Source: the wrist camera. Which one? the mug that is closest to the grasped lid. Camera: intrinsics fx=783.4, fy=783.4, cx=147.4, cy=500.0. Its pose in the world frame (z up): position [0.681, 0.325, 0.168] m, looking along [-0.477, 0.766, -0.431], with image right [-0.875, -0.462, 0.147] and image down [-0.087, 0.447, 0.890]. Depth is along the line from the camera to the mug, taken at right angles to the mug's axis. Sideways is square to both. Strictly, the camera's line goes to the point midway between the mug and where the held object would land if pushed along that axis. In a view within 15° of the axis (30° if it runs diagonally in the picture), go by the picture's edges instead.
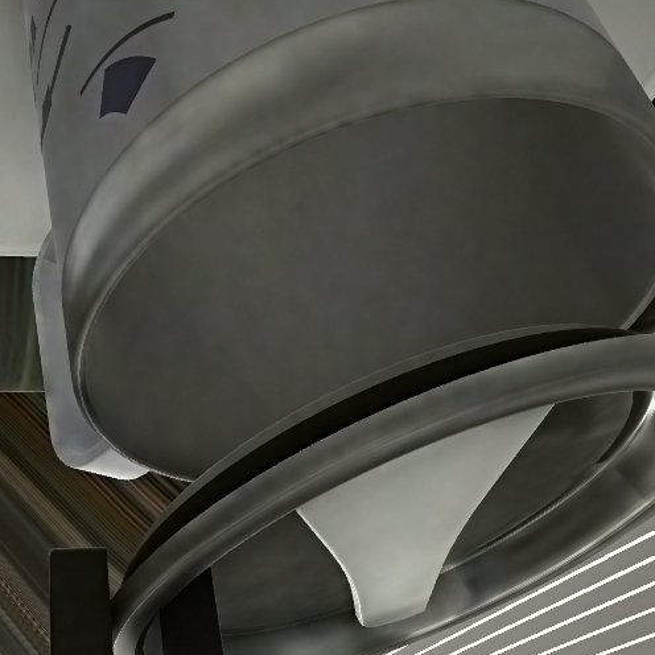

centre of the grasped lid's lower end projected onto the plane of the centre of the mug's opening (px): [340, 383]
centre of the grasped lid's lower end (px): [379, 511]
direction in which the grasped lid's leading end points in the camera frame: [-0.30, -0.84, 0.46]
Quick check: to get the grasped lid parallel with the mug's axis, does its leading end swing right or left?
right
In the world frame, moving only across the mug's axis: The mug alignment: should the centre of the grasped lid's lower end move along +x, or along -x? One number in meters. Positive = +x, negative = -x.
+0.0022
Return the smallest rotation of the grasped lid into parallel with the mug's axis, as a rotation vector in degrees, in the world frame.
[-7, 6, 0]
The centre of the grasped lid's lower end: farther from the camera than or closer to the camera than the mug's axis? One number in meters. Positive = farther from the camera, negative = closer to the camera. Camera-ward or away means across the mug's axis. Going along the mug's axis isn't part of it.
+0.0068
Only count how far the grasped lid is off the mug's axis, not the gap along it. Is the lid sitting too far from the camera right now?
Yes
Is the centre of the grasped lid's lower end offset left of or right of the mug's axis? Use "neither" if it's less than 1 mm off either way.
left
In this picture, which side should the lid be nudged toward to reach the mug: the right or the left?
It should be nudged toward the right.
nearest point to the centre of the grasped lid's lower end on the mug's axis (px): [407, 485]
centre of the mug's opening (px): [363, 351]
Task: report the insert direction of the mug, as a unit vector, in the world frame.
[0.00, 0.00, -1.00]
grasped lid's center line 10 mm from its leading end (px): [409, 570]
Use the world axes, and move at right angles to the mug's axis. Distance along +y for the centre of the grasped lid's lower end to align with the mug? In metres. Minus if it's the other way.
-0.0080
